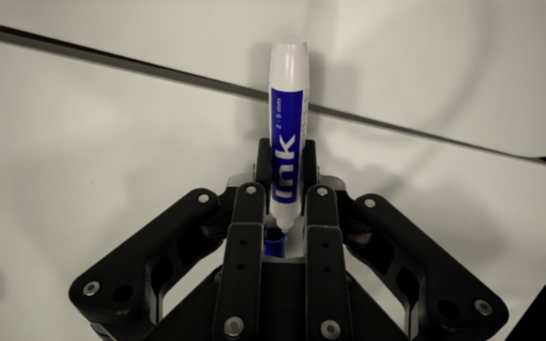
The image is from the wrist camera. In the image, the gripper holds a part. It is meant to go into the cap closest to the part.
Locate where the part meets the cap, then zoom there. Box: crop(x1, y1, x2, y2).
crop(220, 160, 350, 290)
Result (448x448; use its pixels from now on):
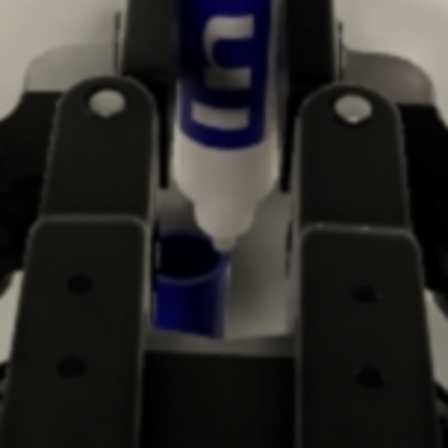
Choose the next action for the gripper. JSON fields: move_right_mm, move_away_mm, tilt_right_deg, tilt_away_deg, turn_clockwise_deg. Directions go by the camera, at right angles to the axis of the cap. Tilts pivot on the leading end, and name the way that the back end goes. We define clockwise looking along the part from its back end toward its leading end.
{"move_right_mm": -7.7, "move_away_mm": 6.6, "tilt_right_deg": 0, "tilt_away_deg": 16, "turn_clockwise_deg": 0}
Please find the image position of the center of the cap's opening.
(181, 255)
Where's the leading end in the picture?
(223, 243)
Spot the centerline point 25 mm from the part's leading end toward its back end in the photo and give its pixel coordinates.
(226, 145)
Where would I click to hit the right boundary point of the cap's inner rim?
(220, 257)
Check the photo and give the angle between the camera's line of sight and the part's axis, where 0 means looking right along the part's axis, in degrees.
41
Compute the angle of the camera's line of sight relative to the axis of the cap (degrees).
56
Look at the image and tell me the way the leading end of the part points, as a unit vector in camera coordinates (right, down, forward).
[0.00, 0.78, 0.63]
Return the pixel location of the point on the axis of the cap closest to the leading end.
(182, 222)
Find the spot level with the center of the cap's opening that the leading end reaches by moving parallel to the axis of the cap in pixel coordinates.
(222, 277)
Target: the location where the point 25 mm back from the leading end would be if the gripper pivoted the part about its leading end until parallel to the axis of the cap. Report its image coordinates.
(227, 122)
